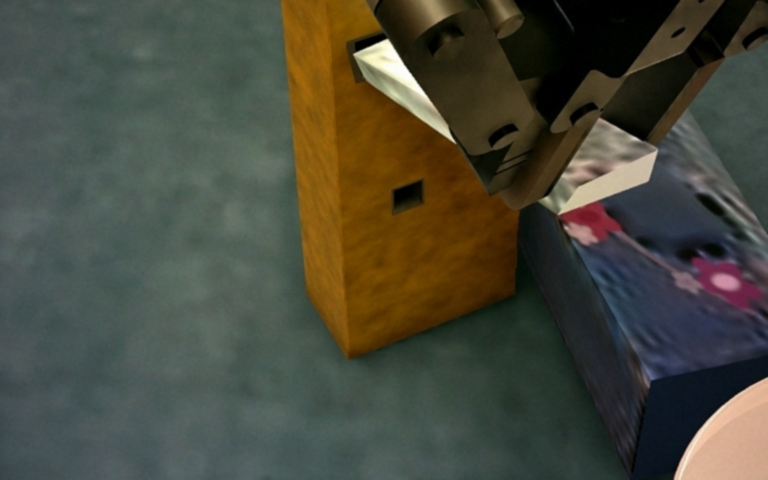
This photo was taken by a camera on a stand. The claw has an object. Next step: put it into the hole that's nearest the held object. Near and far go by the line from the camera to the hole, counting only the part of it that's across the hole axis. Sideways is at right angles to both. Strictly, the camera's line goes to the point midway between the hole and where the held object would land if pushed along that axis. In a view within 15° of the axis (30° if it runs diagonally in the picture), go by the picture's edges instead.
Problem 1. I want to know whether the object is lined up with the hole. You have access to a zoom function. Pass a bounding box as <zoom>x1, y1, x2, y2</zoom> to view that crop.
<zoom>310, 0, 560, 250</zoom>
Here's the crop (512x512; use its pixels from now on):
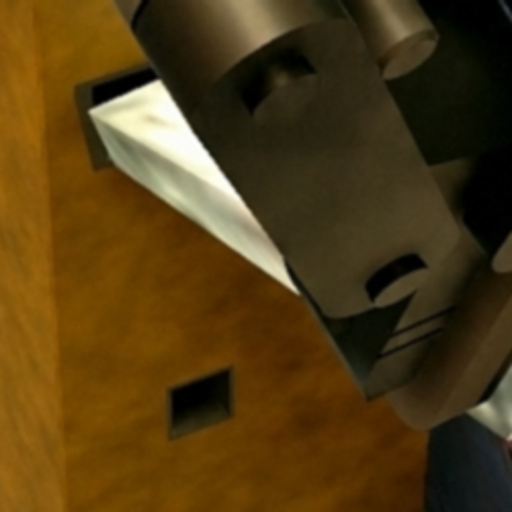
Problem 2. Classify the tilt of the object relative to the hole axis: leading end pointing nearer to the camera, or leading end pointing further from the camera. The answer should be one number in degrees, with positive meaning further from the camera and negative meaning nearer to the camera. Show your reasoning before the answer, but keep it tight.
Leading end at [170, 104]
10 mm back along its center line: [218, 133]
If it were straight, that would be at [211, 157]
The difference has a component of 11.4 px nearer to the camera
At about 6.41 px/mm, that's 11.4 / 6.41 = 1.8 mm
Its back end leans asin(1.8 / 10) = 10° that way, so its leading end points further from the camera
Answer: 10
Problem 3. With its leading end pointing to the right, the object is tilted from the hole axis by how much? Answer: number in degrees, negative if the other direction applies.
-12
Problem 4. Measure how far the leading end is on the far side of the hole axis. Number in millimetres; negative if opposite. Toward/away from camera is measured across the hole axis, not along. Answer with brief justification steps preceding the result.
Leading end at [170, 104], hole at [195, 92]
Gap along the axis ≈ 4.1 mm
Pushed straight in, it lands at [153, 83]
Its miss has a component of 33.1 px nearer to the camera
Scale that way ≈ 6.36 px/mm
Offset = 33.1 / 6.36 = 5.2 mm
Answer: -5.2
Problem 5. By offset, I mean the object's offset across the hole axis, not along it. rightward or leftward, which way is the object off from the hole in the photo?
leftward
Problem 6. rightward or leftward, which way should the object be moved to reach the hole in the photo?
rightward
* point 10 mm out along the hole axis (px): [236, 143]
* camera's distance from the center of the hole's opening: 36.5 cm
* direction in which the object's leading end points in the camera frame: [-0.51, -0.40, 0.76]
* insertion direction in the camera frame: [-0.44, -0.64, 0.63]
